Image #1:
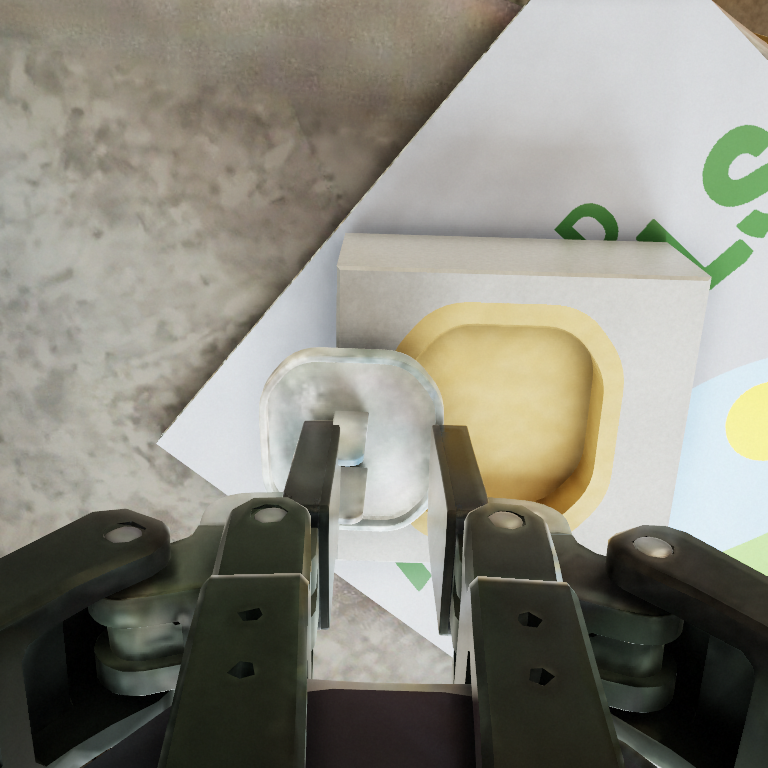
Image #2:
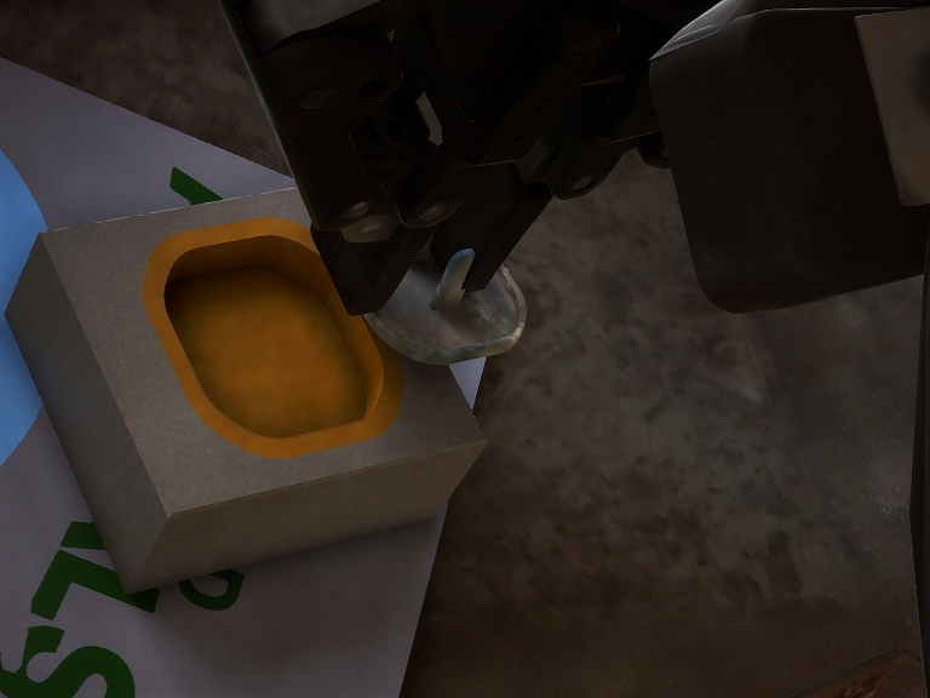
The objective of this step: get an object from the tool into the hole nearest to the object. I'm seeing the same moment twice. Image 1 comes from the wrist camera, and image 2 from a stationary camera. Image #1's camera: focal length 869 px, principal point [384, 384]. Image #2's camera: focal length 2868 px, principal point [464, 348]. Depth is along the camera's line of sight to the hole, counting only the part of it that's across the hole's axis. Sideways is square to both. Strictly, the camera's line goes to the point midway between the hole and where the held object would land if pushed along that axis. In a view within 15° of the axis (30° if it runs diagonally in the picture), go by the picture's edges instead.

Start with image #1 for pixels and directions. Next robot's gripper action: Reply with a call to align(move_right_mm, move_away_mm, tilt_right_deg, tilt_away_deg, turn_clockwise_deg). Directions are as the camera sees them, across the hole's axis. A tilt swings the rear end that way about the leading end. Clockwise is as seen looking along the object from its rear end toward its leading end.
align(29.2, 5.6, 2, -8, 0)
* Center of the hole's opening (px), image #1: [500, 430]
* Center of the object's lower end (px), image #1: [351, 438]
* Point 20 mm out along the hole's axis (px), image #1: [513, 477]
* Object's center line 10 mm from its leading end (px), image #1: [348, 469]
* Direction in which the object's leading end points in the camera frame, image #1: [0.03, -0.50, 0.87]
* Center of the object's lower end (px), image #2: [426, 287]
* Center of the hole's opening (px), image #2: [274, 334]
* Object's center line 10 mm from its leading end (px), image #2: [441, 252]
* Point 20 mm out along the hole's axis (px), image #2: [307, 276]
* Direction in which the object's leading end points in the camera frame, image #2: [-0.31, 0.66, 0.69]
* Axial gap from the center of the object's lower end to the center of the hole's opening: 10.6 mm
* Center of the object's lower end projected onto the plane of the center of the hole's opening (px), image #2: [407, 316]
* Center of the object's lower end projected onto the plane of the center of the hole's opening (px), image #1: [354, 415]
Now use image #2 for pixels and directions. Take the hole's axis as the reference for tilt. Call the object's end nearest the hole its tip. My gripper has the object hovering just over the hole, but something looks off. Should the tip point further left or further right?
Further left.
